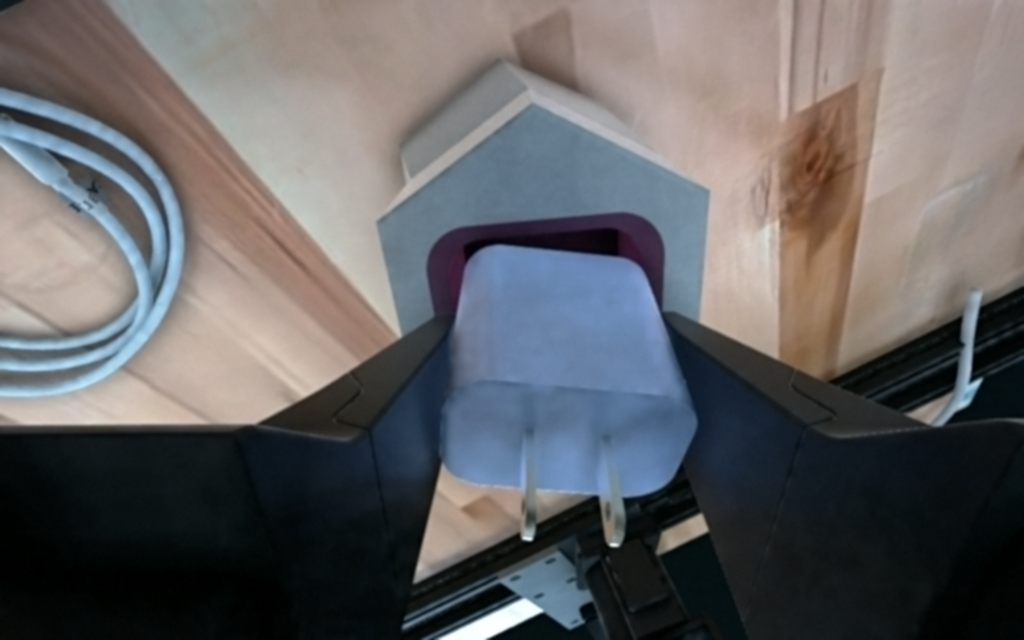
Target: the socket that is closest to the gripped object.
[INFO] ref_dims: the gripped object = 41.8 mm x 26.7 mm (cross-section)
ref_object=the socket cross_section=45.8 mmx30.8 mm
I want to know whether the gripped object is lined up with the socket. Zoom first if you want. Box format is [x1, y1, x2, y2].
[290, 120, 810, 640]
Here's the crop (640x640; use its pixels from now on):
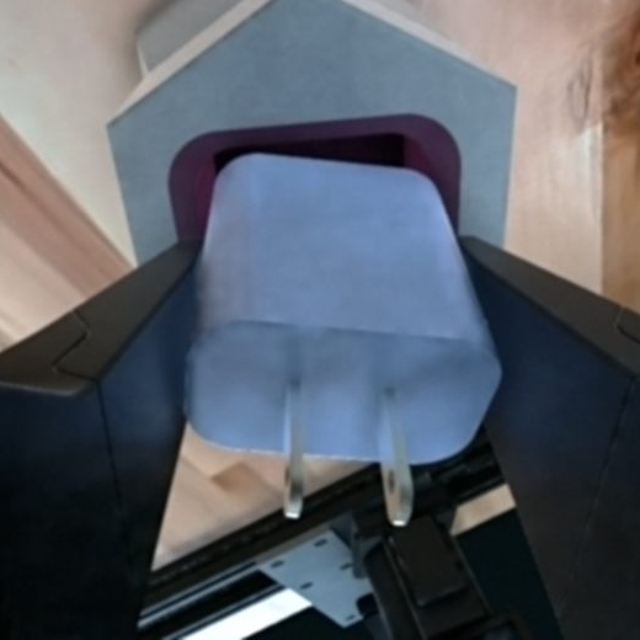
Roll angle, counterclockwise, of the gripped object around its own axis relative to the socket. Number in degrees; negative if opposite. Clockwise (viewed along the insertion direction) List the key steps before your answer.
Across its leading end, its midline runs from x=213, y=211 to x=429, y=232
Matched to the socket, that would run from x=214, y=230 to x=433, y=214
So it's rolled about 12° clockwise
So: -12
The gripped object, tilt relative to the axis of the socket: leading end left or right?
right
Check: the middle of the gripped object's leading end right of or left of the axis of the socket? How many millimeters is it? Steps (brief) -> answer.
Leading end at x=322, y=222, socket at x=315, y=215
Gap along the axis ≈ 3.7 mm
Pushed straight in, it lands at x=321, y=214
Its miss has a component of 5.7 px right
Scale that way ≈ 5.12 px/mm
Offset = 5.7 / 5.12 = 1.1 mm
So: 1.1 mm right
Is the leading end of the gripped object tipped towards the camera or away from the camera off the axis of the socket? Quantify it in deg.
9° towards
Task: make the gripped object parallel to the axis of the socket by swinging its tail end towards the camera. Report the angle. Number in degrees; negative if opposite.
9
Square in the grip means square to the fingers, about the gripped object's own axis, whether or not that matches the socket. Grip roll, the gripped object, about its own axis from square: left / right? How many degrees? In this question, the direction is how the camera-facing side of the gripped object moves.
7° right
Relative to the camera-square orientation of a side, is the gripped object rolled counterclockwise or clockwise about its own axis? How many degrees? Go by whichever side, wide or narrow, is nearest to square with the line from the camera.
13° clockwise
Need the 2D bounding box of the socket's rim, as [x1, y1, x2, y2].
[195, 133, 434, 287]
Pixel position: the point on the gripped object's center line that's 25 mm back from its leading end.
x=330, y=311
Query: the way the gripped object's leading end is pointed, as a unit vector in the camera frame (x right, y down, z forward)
[0.01, -0.60, 0.80]
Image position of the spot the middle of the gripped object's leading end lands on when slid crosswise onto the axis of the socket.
x=316, y=223
